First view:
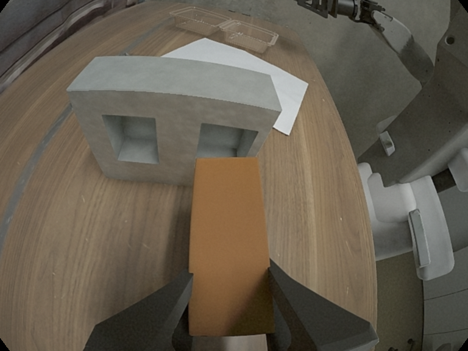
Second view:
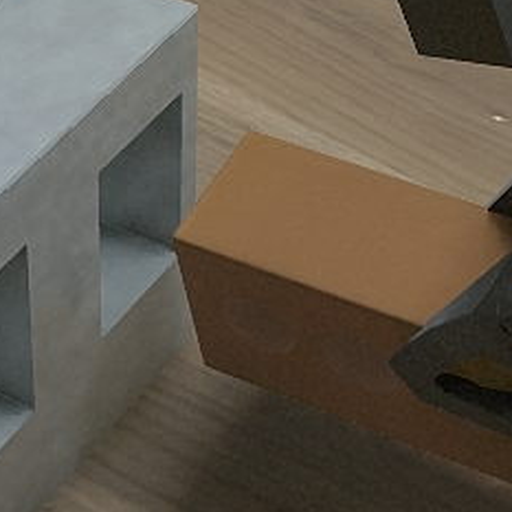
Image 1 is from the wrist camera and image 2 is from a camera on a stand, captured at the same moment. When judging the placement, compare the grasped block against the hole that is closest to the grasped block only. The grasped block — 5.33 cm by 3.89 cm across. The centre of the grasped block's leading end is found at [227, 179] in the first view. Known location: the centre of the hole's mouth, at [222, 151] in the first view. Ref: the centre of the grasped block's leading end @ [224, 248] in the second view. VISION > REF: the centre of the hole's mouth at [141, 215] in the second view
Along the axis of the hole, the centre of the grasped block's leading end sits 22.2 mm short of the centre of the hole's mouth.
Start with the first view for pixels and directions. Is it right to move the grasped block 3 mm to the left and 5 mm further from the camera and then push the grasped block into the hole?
Not yet. That move goes the wrong way. Swing the grasped block's rear end 2.9 degrees further from the camera, pivoting on its leading end. Twist it 13.6 degrees clockwise, as seen from its rear end. Shift the grasped block 3 mm to the left and 5 mm nearer to the camera. Then slide it straight in.
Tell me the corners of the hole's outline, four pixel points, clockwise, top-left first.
[201, 122], [259, 131], [238, 172], [194, 167]
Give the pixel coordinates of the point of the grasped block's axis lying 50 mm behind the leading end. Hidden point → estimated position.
[229, 248]
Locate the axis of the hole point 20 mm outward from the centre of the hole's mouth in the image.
[222, 173]
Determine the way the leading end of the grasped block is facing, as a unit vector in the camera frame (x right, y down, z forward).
[-0.04, -0.83, 0.56]
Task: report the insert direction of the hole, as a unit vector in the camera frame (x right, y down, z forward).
[-0.04, -0.86, 0.52]
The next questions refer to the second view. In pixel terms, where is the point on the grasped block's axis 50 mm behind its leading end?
[400, 310]
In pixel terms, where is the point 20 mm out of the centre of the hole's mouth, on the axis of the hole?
[209, 241]
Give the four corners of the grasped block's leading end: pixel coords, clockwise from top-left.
[247, 125], [274, 259], [202, 367], [169, 236]
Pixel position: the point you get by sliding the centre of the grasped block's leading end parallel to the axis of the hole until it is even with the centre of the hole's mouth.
[150, 219]
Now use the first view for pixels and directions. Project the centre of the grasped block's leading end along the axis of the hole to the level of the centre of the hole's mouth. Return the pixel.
[226, 155]
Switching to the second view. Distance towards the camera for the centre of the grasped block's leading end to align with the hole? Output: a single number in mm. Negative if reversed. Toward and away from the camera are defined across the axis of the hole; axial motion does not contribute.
6
